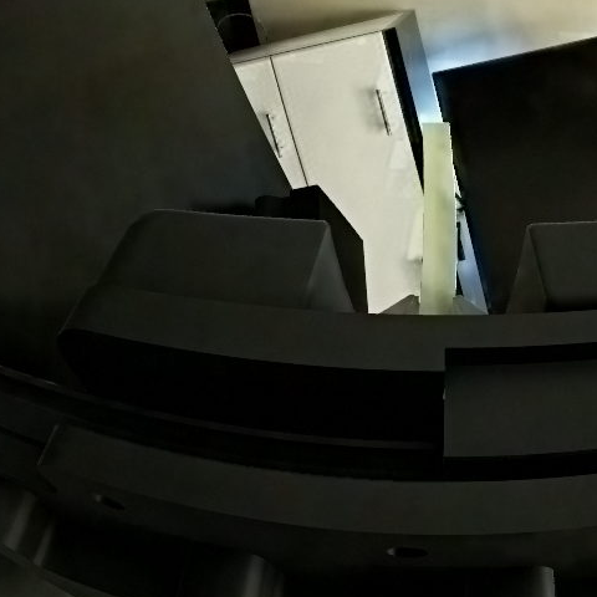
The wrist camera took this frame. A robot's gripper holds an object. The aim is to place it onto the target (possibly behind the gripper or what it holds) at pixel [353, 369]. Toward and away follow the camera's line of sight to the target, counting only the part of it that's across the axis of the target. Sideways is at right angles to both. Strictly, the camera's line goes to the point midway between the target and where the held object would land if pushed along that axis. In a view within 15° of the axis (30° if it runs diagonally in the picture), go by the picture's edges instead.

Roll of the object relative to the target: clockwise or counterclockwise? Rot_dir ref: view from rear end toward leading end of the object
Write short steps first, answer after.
Across its leading end, its midline runs from (418, 388) to (424, 183)
Matched to the target, that would run from (418, 389) to (424, 181)
So it's rolled about 3° clockwise
=> clockwise
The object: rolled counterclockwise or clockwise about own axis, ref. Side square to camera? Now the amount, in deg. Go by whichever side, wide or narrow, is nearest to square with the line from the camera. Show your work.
Across its leading end, its midline runs from (418, 388) to (424, 183)
Square to the camera, that would run from (419, 388) to (423, 169)
So it's rolled about 22° clockwise
=> 22° clockwise
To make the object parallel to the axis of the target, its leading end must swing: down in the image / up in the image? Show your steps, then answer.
Leading end at (421, 279)
10 mm back along its center line: (450, 279)
If it were straight, that would be at (449, 273)
The difference has a component of 5.6 px down in the image
At about 2.85 px/mm, that's 5.6 / 2.85 = 2.0 mm
Its rear end leans asin(2.0 / 10) = 12° that way, so its leading end points up in the image
=> down
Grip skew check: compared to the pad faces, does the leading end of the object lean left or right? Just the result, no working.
left
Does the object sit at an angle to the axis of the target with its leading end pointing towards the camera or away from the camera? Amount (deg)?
9° towards
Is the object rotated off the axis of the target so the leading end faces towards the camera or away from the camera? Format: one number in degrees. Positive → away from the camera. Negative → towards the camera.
-9
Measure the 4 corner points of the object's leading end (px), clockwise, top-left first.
(422, 121), (425, 229), (420, 407), (414, 360)
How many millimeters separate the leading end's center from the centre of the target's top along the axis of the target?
30.2 mm
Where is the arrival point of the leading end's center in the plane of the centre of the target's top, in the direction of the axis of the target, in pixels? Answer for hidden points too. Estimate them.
(338, 293)
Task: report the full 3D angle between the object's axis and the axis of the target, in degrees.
15
